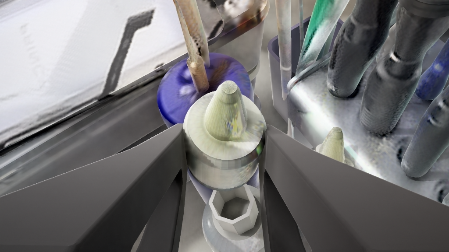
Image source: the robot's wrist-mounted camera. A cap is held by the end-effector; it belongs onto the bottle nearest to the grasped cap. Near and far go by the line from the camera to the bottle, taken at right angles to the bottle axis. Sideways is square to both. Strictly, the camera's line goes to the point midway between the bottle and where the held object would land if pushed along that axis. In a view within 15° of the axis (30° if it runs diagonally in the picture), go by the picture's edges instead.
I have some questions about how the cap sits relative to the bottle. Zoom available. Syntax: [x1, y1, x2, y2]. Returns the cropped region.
[140, 32, 360, 252]
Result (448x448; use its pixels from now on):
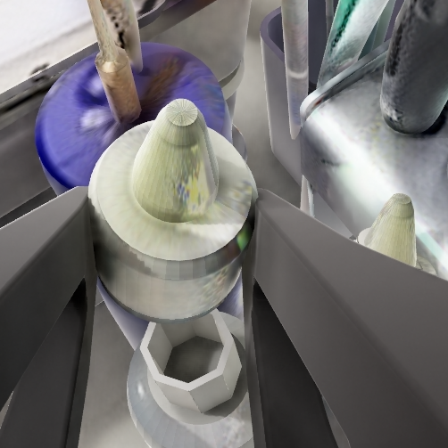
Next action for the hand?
Tilt the cap's top 9.8 deg left and 5.0 deg away from the camera, pivoting on its bottom. Move the cap 3.3 mm left and 1.2 mm towards the camera. Then slide it straight on.
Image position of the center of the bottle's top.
(185, 344)
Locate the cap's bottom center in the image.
(166, 253)
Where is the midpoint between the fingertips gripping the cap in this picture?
(171, 225)
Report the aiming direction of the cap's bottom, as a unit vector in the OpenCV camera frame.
[-0.03, 0.47, 0.88]
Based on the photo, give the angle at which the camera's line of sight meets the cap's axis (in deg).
23.6
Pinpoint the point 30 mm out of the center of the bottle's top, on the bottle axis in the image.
(158, 286)
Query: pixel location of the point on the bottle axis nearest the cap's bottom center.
(149, 269)
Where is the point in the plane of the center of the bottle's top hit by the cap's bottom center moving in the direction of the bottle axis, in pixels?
(199, 331)
